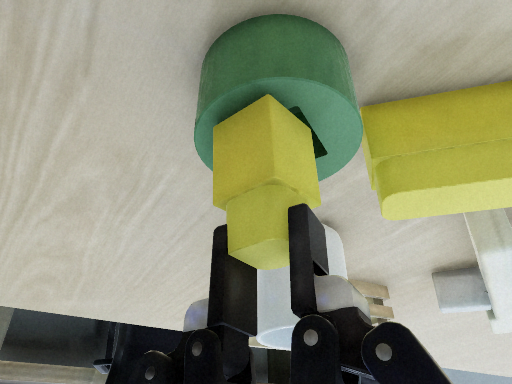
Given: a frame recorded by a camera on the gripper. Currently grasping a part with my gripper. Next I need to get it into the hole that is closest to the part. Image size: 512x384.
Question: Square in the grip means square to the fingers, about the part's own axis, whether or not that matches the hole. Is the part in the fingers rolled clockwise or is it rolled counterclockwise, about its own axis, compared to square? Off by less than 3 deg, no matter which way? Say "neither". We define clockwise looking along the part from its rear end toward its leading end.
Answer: Counterclockwise
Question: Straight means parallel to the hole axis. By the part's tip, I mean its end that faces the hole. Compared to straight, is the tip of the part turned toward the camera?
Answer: Yes
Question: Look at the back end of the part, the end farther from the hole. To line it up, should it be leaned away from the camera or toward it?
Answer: Toward it
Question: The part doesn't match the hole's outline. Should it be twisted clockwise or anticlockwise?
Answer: clockwise
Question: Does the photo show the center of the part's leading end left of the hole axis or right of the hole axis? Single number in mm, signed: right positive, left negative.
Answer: -7
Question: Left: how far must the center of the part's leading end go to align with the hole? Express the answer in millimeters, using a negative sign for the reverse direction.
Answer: -7
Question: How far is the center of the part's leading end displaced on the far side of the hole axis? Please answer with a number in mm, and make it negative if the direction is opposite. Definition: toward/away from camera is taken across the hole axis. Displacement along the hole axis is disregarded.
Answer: -14
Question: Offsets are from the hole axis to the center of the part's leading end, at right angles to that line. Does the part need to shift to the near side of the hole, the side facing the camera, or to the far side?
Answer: far
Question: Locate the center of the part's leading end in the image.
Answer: (262, 128)
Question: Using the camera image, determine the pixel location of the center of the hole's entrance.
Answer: (277, 144)
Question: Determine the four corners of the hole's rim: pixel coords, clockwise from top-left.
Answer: (223, 134), (297, 105), (328, 154), (262, 176)
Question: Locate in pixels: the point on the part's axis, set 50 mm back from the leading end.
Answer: (269, 234)
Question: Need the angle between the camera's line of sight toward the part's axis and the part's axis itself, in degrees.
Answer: 51.8 deg
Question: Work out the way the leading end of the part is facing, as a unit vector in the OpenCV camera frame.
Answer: [-0.05, -0.88, 0.48]
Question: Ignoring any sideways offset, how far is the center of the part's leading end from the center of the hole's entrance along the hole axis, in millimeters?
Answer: 2 mm
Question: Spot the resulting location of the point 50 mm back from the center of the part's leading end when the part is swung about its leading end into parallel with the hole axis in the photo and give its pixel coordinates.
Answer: (264, 229)
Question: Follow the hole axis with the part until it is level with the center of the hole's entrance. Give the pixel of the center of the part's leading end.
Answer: (262, 125)
